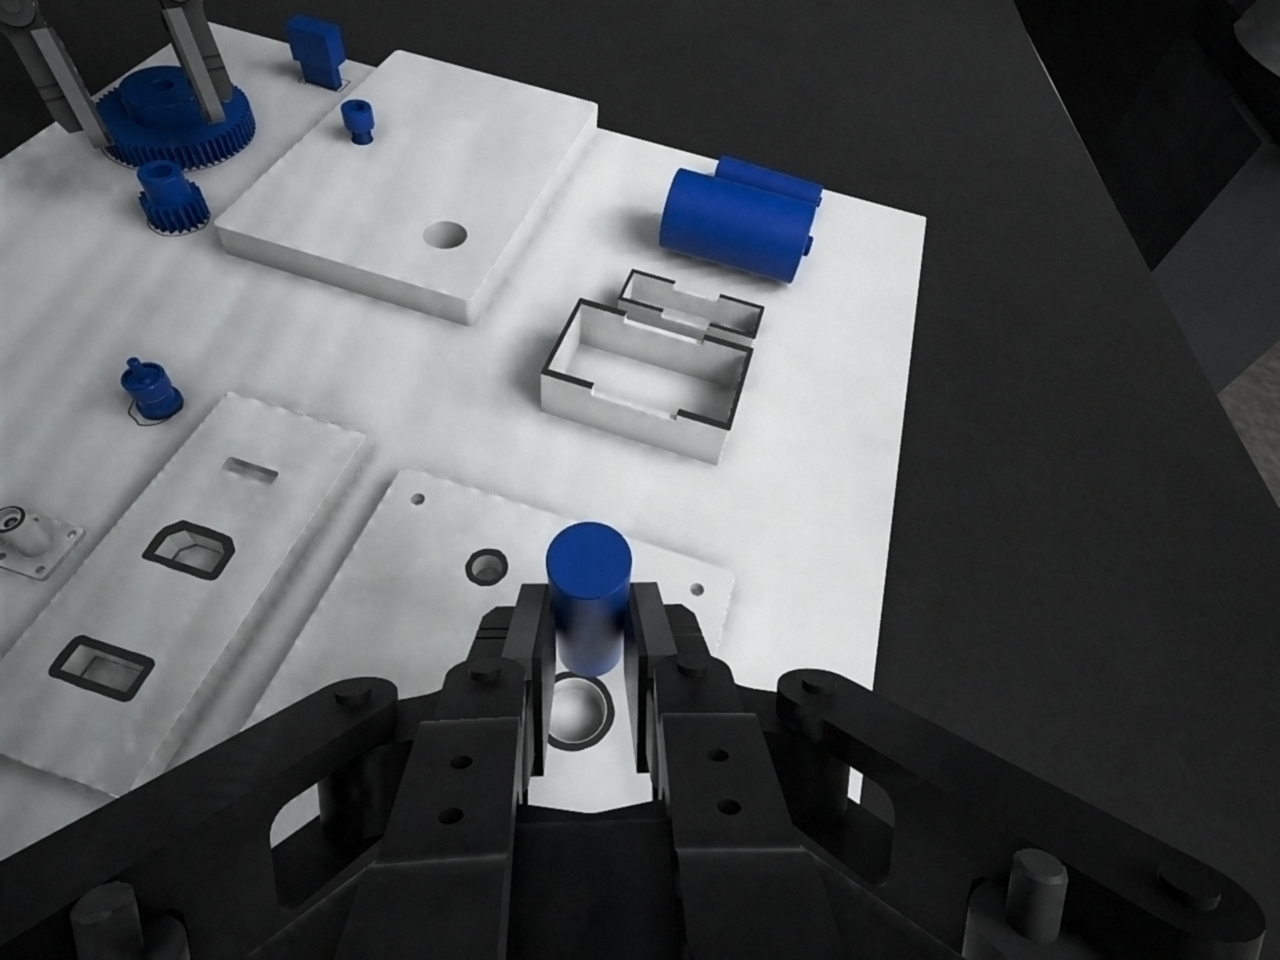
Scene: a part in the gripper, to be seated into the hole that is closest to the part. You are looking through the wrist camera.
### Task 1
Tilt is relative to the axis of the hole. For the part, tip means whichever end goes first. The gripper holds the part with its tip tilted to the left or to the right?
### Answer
The tip is tilted to the right.

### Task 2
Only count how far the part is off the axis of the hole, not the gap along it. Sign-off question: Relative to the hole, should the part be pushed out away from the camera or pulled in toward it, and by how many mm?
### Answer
In toward the camera, 7.6 mm

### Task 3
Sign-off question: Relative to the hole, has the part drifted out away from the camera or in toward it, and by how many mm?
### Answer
Out away from the camera, 7.6 mm

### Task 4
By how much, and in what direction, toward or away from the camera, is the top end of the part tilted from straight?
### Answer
3° toward the camera

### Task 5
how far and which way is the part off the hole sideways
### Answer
2.2 mm right

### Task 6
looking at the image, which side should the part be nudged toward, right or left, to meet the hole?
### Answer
left
